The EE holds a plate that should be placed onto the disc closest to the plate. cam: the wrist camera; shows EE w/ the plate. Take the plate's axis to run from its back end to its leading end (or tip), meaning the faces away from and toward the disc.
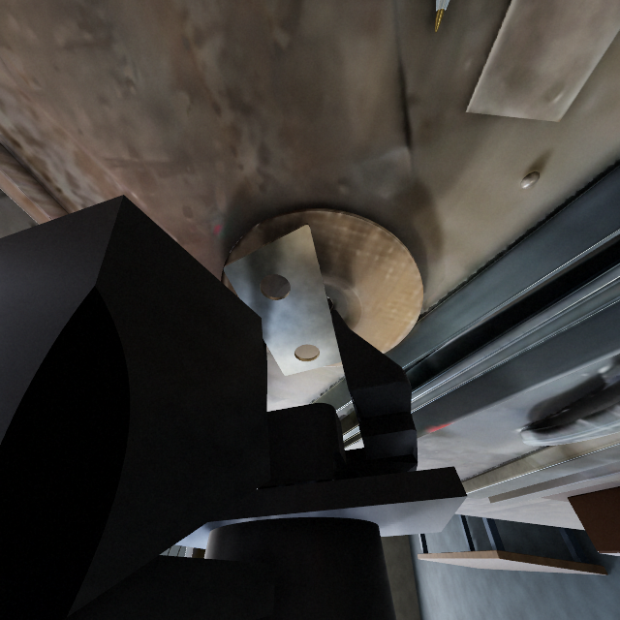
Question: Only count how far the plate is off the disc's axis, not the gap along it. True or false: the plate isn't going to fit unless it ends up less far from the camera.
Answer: False

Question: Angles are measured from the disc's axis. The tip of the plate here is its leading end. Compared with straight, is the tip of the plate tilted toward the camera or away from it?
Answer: The tip is tilted 6° away from the camera.

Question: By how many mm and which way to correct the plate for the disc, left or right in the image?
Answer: 15.8 mm right

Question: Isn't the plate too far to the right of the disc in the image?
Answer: No

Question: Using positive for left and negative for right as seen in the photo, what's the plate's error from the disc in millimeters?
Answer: +15.8 mm

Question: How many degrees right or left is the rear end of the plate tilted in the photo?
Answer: 8° right.
